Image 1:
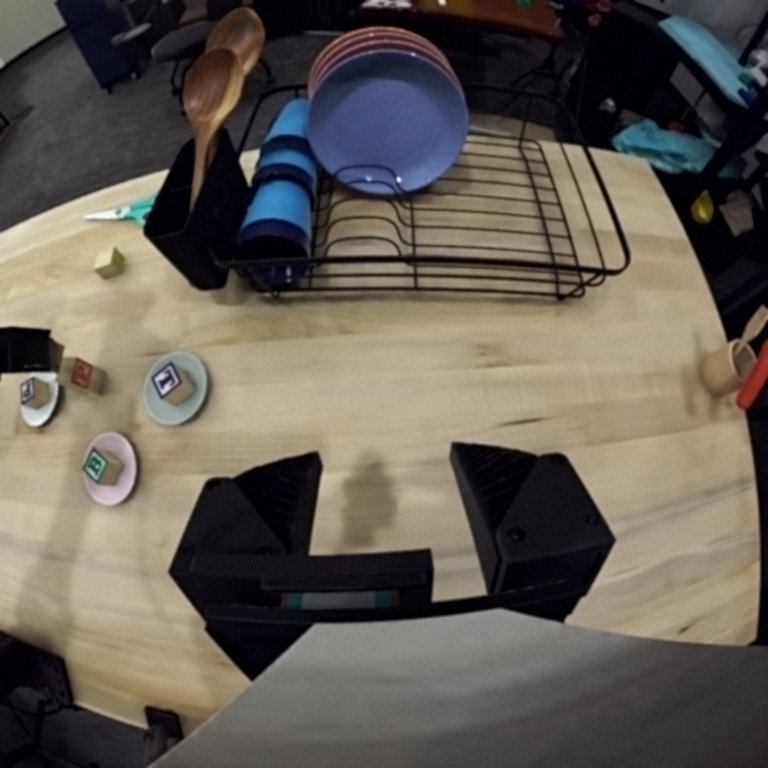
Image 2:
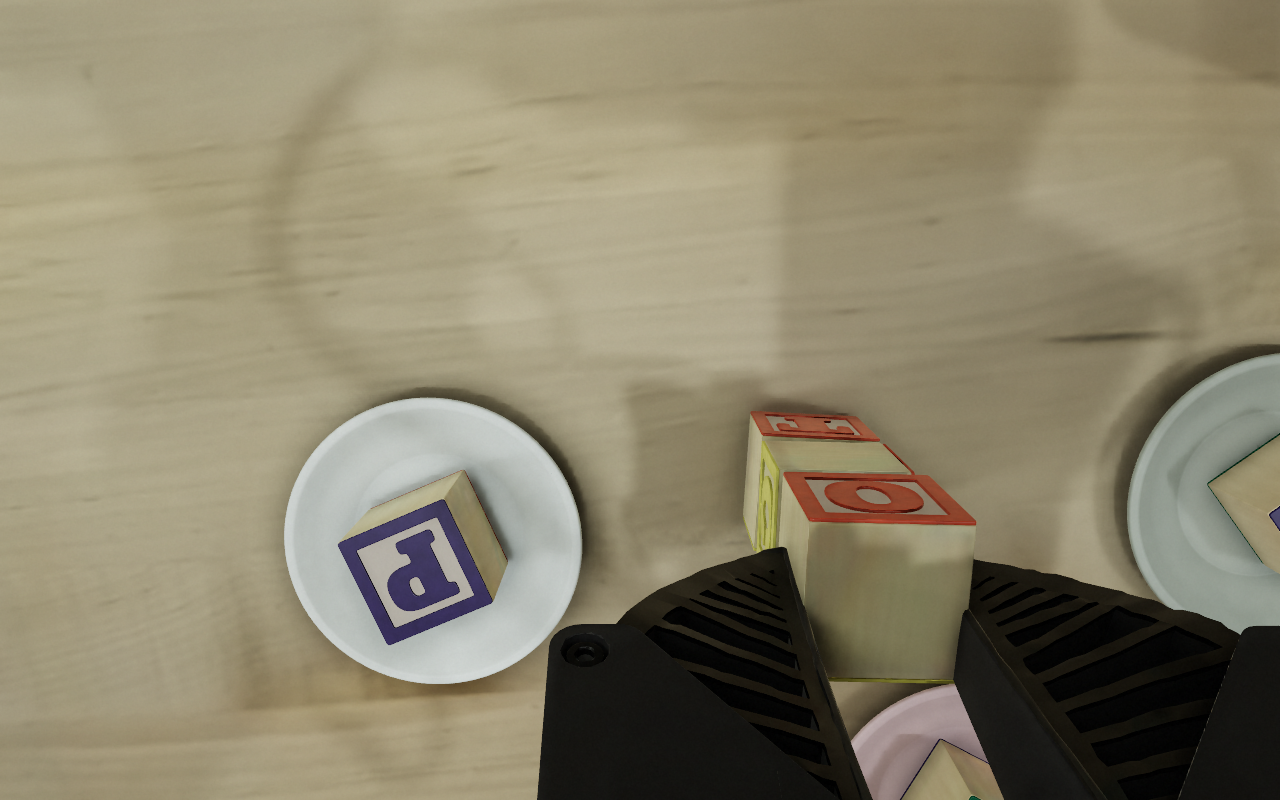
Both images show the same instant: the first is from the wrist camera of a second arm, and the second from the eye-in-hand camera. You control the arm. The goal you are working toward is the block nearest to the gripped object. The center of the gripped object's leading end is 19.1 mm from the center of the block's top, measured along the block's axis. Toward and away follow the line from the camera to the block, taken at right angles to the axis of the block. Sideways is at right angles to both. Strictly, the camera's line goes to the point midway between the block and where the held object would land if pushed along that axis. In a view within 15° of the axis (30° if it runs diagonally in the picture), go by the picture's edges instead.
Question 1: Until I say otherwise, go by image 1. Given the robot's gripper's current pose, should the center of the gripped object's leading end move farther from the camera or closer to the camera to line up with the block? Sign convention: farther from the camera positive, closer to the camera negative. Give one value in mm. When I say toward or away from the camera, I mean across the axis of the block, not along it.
-3.2
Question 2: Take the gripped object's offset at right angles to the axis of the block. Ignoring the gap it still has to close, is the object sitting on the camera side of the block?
No
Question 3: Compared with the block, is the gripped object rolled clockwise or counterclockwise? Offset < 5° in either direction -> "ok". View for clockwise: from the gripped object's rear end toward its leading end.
ok
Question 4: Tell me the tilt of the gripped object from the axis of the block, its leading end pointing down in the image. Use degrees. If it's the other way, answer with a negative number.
-1
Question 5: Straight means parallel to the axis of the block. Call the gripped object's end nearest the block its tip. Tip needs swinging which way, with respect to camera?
Toward the camera.
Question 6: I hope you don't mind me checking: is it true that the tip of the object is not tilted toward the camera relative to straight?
Yes
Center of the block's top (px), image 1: (65, 369)
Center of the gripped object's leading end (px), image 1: (53, 360)
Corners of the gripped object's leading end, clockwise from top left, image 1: (48, 346), (65, 346), (59, 374), (42, 373)
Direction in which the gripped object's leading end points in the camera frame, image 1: [-0.01, 0.26, 0.97]
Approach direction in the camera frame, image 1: [0.01, 0.28, 0.96]
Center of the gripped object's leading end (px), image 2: (850, 545)
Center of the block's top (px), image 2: (842, 534)
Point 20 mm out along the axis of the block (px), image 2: (861, 564)
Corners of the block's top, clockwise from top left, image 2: (778, 469), (915, 472), (905, 598), (771, 594)
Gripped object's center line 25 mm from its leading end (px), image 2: (881, 593)
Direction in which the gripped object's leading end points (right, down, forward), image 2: [-0.02, -0.21, 0.98]
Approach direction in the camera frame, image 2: [0.00, -0.18, 0.98]
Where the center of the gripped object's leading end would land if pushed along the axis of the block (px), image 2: (833, 517)
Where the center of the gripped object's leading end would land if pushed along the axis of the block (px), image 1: (64, 365)
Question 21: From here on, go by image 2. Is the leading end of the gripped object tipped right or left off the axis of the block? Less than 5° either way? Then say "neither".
neither
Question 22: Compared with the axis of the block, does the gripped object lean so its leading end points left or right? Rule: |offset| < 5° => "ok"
ok
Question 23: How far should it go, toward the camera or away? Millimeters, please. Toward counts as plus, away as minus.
-4.4 mm
